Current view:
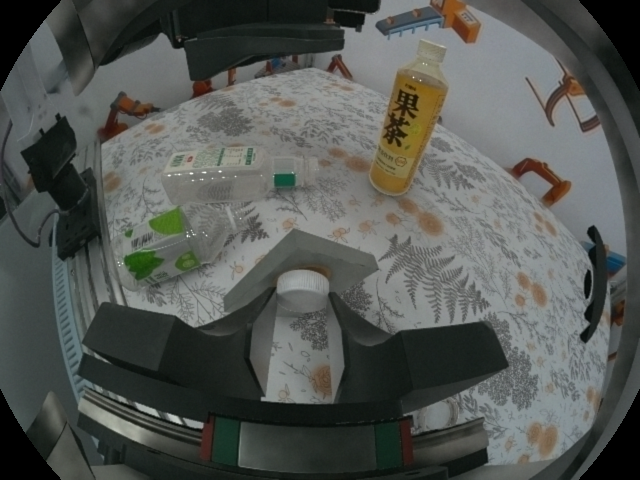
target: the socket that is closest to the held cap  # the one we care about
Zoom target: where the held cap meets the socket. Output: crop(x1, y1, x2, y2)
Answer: crop(250, 240, 350, 340)
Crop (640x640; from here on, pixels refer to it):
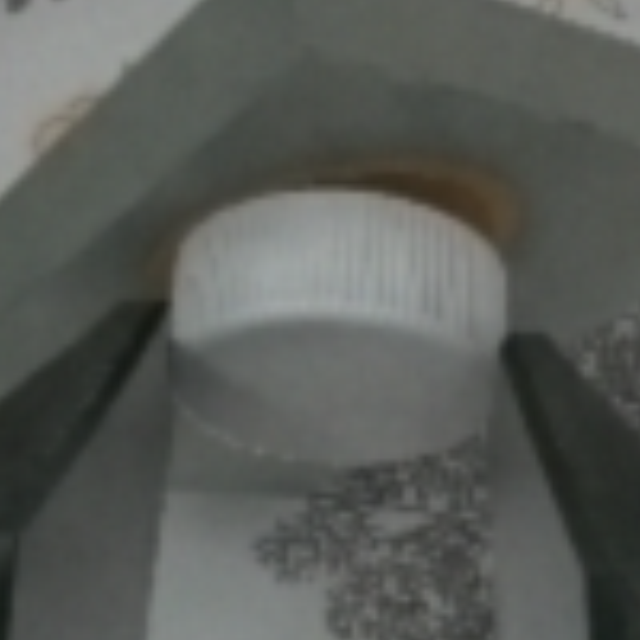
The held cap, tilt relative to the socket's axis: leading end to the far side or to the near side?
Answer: far side
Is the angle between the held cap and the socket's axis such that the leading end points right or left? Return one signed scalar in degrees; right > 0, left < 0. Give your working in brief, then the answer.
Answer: Leading end at [340, 282]
10 mm back along its center line: [335, 370]
If it were straight, that would be at [359, 374]
The difference has a component of 22.7 px left
At about 10.37 px/mm, that's 22.7 / 10.37 = 2.2 mm
Its back end leans asin(2.2 / 10) = 13° that way, so its leading end points right
=> +13
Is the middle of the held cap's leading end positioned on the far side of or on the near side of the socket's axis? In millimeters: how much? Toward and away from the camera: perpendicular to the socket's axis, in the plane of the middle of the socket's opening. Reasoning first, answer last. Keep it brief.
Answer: Leading end at [340, 282], socket at [335, 254]
Gap along the axis ≈ 4.5 mm
Pushed straight in, it lands at [331, 242]
Its miss has a component of 13.1 px to the near side
Scale that way ≈ 4.13 px/mm
Offset = 13.1 / 4.13 = 3.2 mm
=> near side, 3.2 mm
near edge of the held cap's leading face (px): [326, 188]
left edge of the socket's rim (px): [176, 285]
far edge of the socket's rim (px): [348, 315]
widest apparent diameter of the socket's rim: 325 px
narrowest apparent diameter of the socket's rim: 136 px
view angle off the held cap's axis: 59°
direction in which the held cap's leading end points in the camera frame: [0.01, -0.75, 0.67]
